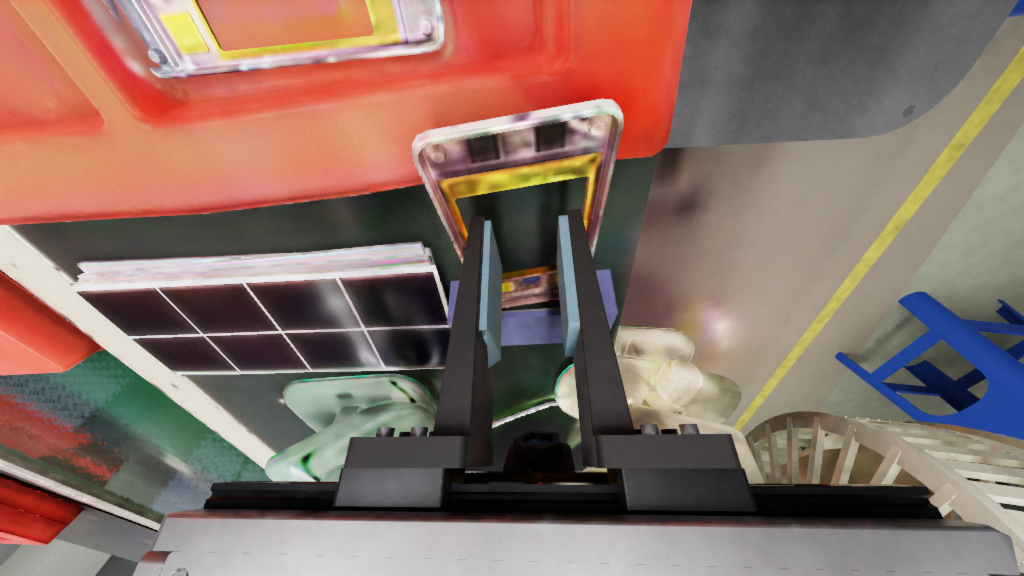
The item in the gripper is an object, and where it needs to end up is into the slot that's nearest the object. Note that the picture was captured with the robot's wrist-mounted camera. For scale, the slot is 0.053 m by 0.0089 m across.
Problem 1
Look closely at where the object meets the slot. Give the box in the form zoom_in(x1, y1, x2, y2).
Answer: zoom_in(400, 60, 720, 380)
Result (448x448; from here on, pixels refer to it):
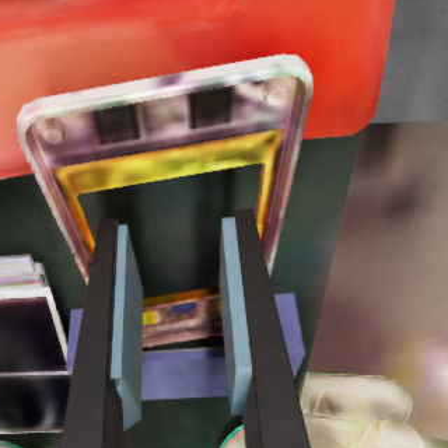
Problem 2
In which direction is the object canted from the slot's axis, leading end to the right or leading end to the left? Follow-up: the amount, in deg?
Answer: left, 1°
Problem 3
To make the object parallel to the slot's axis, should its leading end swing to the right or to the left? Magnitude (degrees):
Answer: right, 1°
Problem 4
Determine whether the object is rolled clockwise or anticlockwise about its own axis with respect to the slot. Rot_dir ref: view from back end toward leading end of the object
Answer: anticlockwise
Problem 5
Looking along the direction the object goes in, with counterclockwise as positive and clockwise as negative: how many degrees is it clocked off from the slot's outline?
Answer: 6°
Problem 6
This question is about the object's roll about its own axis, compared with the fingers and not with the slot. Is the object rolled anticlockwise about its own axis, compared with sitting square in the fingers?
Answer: yes
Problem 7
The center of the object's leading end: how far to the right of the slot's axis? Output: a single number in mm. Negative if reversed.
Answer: 2
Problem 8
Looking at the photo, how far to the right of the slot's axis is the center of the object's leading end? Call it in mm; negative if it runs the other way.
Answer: 2
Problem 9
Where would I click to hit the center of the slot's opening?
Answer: (181, 337)
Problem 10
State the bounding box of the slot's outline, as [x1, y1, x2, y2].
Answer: [107, 321, 259, 353]
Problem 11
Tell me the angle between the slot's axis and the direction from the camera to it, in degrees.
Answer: 25°
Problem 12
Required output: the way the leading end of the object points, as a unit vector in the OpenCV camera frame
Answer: [0.11, 0.45, 0.89]
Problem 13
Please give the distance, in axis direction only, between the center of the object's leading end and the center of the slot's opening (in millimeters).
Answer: 1 mm
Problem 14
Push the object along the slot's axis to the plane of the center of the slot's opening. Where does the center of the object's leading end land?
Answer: (187, 336)
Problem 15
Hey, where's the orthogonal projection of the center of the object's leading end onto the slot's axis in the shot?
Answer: (181, 335)
